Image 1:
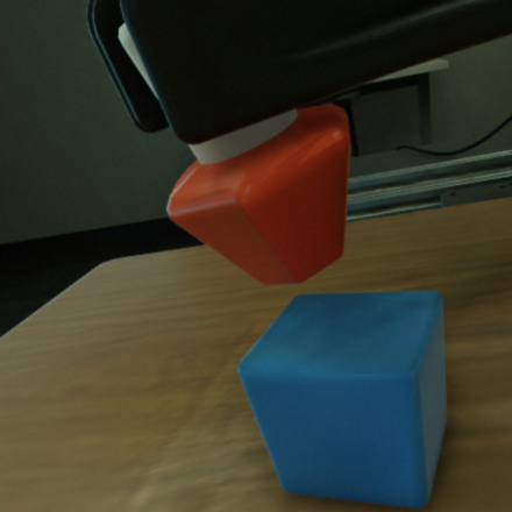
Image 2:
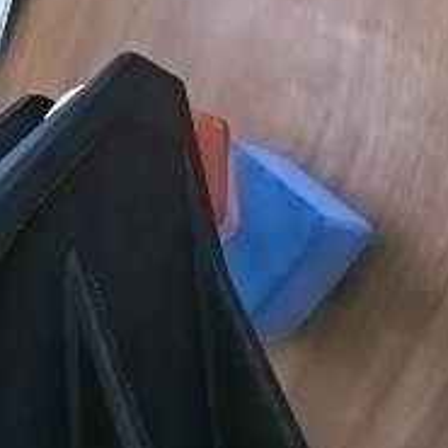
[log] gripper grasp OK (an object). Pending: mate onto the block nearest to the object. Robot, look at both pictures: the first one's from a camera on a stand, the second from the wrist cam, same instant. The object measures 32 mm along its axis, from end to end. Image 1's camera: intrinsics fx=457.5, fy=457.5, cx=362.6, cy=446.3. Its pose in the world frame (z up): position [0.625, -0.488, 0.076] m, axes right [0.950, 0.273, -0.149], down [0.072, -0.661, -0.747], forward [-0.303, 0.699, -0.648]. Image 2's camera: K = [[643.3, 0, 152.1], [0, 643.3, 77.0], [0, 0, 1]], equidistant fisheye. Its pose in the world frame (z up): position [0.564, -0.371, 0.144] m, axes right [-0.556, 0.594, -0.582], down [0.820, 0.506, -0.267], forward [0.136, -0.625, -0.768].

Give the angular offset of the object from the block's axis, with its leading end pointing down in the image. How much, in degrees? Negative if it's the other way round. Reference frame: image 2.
12
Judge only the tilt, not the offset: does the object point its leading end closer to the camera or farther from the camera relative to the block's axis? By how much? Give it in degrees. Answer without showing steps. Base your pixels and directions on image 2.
4° closer
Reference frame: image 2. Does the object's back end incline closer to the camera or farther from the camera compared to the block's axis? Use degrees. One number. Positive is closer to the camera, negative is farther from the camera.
-4
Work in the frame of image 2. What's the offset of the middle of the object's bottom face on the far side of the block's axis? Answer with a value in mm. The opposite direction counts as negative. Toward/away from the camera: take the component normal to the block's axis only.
-2.2
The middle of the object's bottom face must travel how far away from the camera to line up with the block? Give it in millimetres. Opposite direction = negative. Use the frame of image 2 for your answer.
2.2
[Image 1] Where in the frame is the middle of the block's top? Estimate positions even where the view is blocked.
(343, 323)
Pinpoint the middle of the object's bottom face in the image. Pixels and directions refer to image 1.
(304, 260)
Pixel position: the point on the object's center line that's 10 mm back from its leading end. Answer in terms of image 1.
(275, 197)
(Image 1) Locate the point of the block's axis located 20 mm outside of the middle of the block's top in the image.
(318, 196)
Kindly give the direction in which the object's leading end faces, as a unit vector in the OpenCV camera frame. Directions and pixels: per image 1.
[0.33, 0.63, 0.71]
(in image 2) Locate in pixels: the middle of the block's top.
(221, 238)
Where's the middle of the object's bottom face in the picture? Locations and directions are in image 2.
(204, 213)
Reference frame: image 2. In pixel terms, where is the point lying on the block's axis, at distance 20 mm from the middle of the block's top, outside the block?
(159, 230)
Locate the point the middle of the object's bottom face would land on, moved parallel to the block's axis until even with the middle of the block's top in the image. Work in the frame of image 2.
(235, 219)
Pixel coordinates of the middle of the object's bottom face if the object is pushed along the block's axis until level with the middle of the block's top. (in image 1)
(318, 324)
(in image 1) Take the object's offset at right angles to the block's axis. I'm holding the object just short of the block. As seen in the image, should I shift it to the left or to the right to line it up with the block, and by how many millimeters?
To the right, 4.2 mm
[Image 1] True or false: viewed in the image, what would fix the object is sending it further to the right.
True
